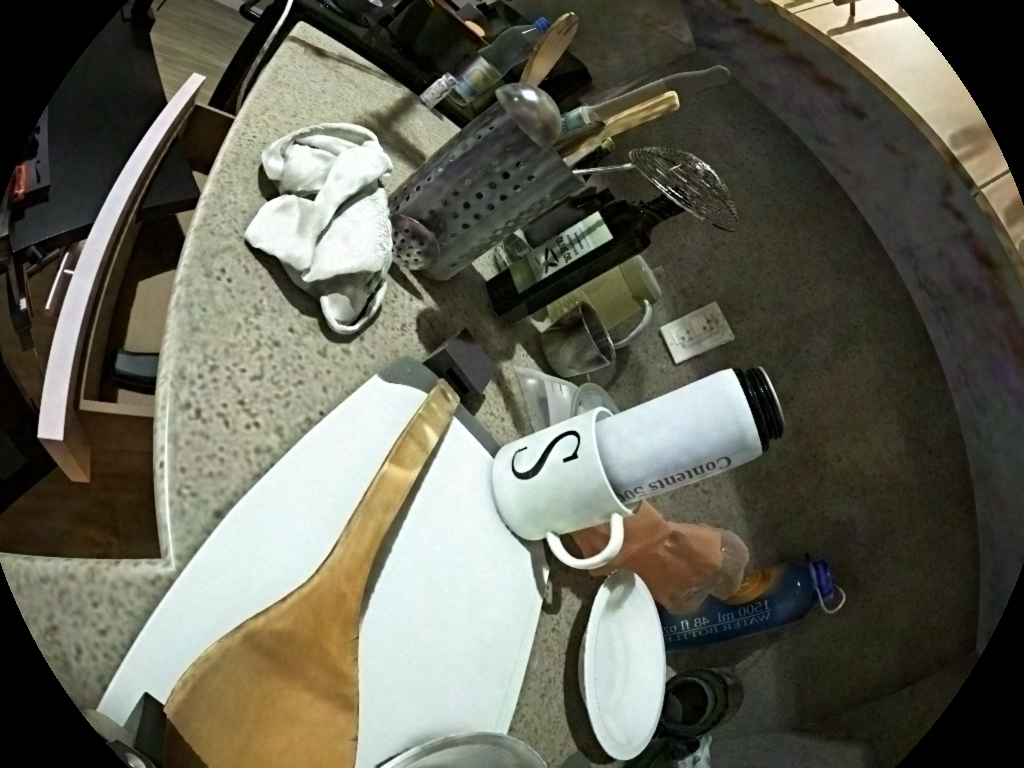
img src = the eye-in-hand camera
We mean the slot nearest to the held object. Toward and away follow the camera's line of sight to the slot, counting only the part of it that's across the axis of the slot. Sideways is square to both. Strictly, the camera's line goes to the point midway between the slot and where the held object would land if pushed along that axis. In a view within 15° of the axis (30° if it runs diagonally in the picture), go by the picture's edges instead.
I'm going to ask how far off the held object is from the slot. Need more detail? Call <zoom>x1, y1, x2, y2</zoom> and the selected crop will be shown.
<zoom>360, 340, 490, 470</zoom>
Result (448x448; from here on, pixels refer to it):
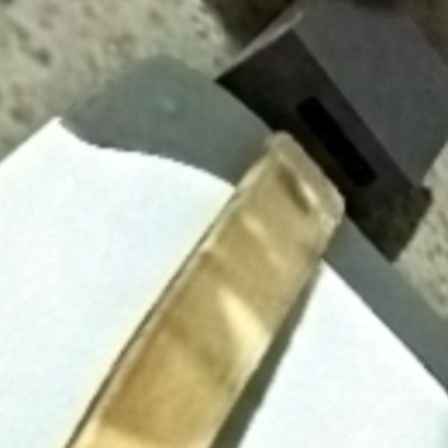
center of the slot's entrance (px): [336, 142]
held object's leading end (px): [308, 170]
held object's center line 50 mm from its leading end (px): [253, 262]
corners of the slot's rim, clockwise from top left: [293, 107], [314, 94], [380, 178], [358, 190]
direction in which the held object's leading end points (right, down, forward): [0.07, -0.36, 0.93]
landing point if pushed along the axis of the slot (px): [328, 144]
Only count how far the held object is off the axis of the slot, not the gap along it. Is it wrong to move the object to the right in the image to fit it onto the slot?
No
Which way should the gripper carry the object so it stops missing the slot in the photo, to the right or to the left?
It should carry it to the right.
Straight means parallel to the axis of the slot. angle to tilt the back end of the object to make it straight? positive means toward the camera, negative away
-15°
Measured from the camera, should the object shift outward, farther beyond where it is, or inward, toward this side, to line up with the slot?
Inward
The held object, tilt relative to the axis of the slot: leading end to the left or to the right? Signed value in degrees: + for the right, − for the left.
-3
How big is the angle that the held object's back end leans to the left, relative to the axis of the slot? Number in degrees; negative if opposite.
-3
